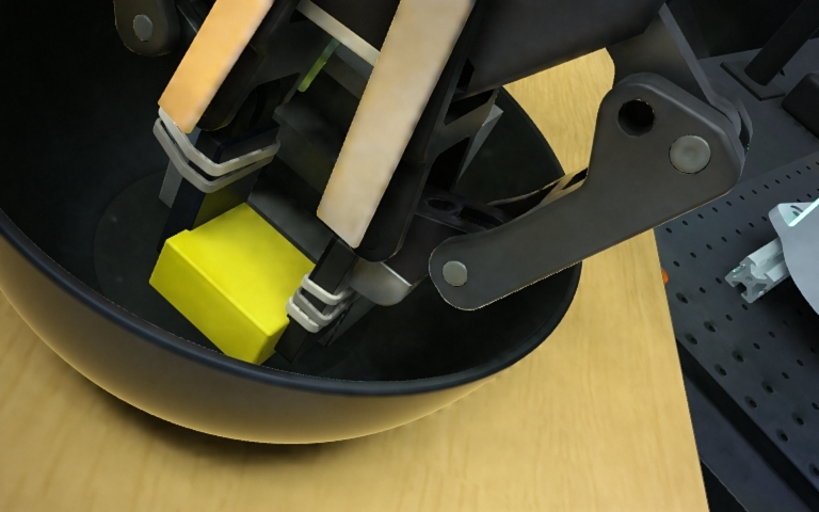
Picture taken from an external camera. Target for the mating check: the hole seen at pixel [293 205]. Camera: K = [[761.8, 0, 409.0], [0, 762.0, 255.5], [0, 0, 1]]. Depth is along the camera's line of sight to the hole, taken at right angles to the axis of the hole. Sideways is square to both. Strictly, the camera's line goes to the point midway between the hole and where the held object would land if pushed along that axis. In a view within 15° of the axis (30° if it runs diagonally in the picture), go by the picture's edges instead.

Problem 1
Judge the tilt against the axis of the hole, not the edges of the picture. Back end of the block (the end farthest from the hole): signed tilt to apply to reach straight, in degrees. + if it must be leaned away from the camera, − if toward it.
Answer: 5°

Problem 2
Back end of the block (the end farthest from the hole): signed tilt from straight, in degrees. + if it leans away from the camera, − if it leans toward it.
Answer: -5°

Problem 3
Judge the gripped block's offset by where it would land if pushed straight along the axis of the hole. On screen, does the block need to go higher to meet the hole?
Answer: Yes

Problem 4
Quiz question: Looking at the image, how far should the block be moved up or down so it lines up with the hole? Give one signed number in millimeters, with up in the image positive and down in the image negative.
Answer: +10 mm

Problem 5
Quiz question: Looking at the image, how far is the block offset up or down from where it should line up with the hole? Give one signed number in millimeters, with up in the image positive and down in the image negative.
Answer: -10 mm

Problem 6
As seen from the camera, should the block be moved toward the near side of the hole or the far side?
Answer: far

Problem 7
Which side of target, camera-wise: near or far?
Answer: Near.

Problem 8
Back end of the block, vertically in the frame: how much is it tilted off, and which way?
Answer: 2°, up

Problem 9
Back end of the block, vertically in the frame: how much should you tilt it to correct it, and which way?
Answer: 2°, down

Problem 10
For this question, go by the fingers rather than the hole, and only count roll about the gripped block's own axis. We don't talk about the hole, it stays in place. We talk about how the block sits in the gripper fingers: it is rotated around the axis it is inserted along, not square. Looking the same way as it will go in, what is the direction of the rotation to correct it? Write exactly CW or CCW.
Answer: CCW

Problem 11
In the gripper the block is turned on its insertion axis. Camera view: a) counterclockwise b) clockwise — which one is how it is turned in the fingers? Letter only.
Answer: b
